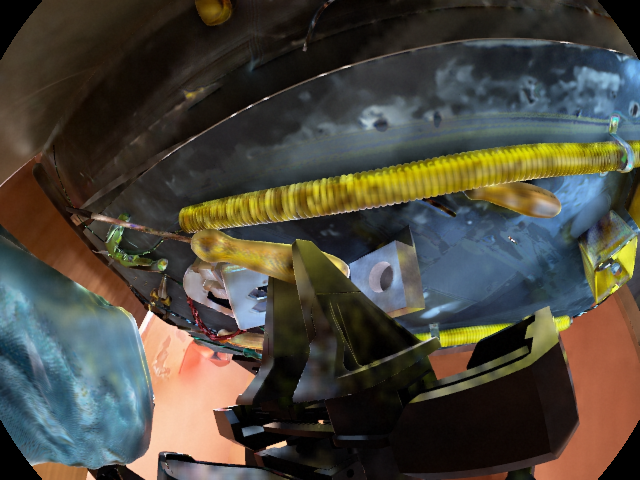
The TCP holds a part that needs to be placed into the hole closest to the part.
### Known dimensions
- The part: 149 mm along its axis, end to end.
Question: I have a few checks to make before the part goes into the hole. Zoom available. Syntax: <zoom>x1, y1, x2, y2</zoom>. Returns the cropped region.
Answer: <zoom>200, 170, 440, 410</zoom>
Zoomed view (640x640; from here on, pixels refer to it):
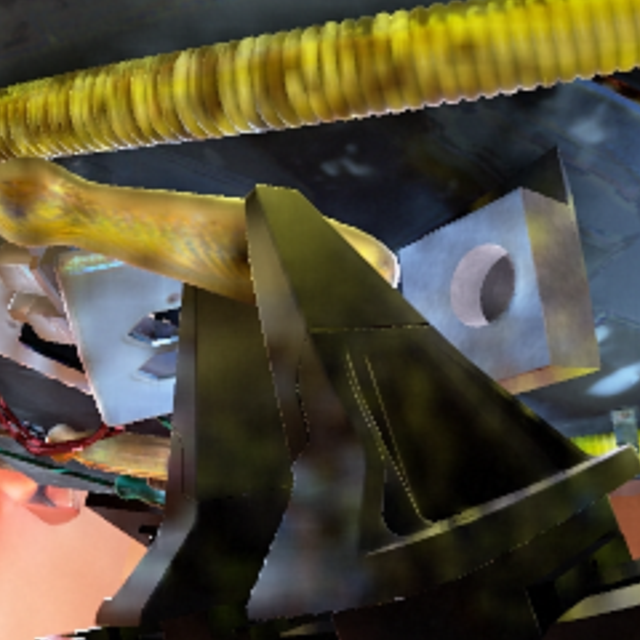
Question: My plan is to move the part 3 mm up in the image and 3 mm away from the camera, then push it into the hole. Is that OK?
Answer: Yes. It's already straight, so go ahead.
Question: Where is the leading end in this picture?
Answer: [384, 278]
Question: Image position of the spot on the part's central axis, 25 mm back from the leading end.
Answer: [290, 260]
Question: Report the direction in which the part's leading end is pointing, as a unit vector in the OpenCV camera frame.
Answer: [0.81, 0.22, 0.55]
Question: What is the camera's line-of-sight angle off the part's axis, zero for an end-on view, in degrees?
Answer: 50 degrees
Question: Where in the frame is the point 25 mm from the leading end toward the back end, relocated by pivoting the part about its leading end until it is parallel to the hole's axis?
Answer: [290, 259]
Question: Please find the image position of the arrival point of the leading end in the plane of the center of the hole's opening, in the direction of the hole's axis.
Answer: [487, 298]
